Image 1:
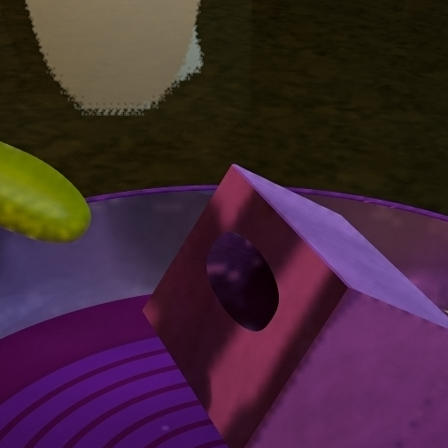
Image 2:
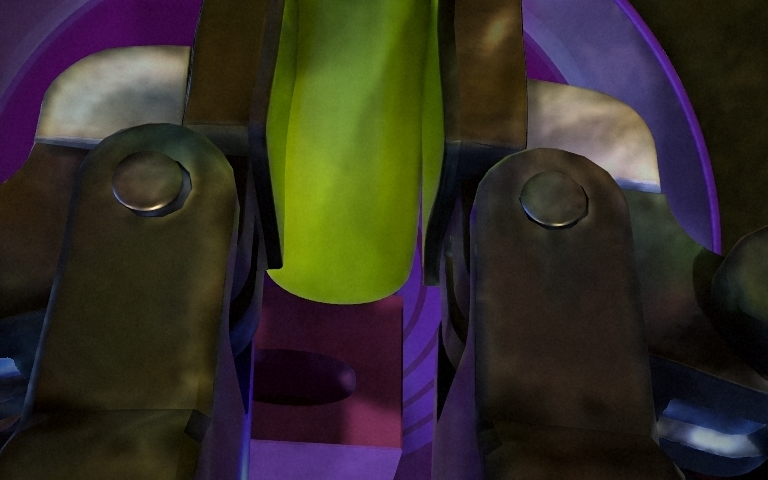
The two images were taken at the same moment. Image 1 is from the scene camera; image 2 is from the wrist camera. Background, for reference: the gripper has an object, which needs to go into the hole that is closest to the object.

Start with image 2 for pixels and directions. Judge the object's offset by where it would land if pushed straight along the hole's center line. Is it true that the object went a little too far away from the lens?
Yes
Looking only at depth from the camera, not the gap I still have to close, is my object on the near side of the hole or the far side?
It's on the far side.
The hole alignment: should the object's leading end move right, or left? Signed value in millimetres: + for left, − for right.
7
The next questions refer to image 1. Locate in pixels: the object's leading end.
(84, 215)
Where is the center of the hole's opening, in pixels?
(240, 279)
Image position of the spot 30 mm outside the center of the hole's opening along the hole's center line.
(85, 218)
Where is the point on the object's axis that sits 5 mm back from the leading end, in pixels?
(56, 204)
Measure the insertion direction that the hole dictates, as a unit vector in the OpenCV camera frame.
[0.70, 0.32, 0.63]
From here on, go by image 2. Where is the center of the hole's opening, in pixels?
(287, 376)
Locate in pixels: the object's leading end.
(335, 295)
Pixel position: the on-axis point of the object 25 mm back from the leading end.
(344, 202)
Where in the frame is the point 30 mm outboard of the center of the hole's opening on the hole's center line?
(290, 292)
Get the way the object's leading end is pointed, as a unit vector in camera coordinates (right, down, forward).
[-0.09, 0.58, 0.81]
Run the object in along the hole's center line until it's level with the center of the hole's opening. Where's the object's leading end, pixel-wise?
(326, 370)
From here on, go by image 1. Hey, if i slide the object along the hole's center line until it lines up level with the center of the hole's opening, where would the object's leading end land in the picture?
(219, 268)
